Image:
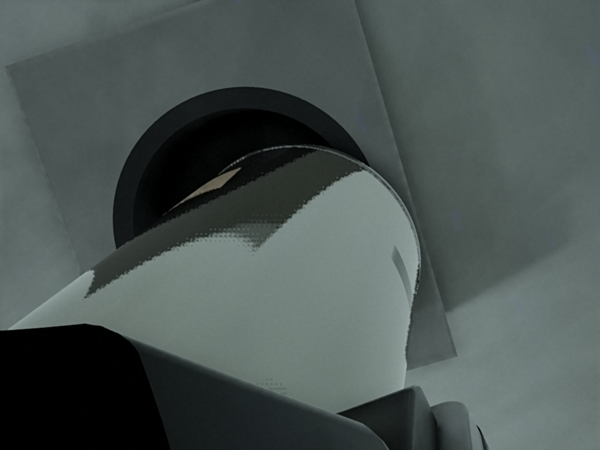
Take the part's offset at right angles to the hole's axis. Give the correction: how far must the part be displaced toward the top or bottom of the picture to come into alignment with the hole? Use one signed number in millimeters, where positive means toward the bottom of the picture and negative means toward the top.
-9 mm

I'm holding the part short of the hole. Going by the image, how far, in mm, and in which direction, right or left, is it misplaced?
18 mm, right

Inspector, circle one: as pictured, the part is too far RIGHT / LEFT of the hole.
Right

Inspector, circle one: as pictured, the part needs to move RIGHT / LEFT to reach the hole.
Left

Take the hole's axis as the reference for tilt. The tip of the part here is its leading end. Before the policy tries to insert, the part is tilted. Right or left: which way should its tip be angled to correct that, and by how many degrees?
Left, 10.0 degrees

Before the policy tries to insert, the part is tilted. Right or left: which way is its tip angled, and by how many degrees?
Right, 10.0 degrees

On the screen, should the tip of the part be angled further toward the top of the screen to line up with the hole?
No

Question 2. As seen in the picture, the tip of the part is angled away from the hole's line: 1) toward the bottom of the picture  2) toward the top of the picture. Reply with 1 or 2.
2
